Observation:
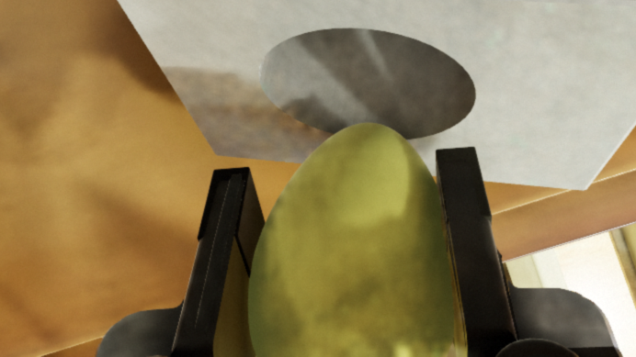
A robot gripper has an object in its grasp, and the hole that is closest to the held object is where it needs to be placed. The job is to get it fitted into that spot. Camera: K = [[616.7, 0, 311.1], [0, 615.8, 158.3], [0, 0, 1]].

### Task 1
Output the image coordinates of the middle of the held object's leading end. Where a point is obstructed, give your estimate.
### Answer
[373, 127]

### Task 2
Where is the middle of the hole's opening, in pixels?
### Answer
[364, 92]

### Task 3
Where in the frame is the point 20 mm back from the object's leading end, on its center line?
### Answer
[361, 223]

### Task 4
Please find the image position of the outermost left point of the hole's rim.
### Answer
[258, 79]

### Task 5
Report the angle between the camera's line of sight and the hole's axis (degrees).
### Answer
60

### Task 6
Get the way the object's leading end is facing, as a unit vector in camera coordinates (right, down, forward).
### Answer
[0.15, -0.91, 0.39]

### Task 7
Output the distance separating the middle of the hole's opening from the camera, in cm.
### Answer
11.1 cm

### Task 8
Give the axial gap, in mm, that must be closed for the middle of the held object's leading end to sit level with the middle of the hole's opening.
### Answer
0.2 mm

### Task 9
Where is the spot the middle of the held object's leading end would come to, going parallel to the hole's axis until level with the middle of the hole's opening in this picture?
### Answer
[373, 126]

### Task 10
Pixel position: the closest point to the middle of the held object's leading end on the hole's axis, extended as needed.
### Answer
[364, 94]

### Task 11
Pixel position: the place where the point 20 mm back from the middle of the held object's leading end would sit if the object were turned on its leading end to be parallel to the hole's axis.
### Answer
[360, 223]

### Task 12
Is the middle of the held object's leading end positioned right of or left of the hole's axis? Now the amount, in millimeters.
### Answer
2.4 mm right

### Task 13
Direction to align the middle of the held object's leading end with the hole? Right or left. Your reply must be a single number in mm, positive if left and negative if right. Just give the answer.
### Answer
2.4

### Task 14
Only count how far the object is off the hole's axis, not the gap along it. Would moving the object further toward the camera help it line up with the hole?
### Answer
Yes

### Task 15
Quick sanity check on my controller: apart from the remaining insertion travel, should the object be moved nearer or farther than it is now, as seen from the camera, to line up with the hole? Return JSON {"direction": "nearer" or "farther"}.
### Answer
{"direction": "nearer"}

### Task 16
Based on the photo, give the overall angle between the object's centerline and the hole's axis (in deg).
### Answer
1
